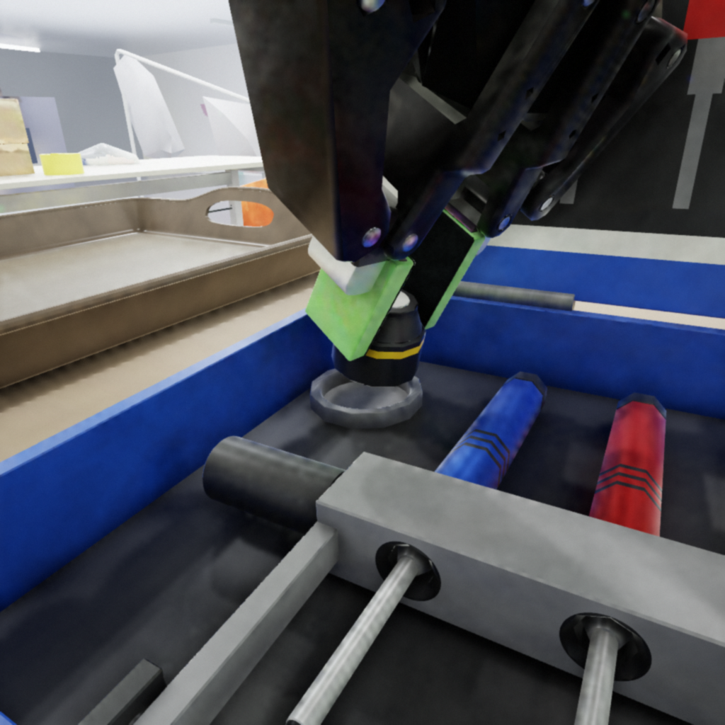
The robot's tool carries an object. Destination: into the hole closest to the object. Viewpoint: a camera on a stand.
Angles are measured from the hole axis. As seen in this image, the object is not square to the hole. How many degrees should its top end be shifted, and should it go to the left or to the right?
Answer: 9 degrees, to the left
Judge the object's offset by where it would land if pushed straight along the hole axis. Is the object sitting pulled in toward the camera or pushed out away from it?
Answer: Pulled in toward the camera, 3.1 mm.
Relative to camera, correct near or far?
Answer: Far
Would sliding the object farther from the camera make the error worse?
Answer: No
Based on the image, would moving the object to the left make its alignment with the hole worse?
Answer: No
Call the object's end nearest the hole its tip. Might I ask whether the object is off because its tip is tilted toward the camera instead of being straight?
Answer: No
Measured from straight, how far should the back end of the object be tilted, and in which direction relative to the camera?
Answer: 8°, away from the camera
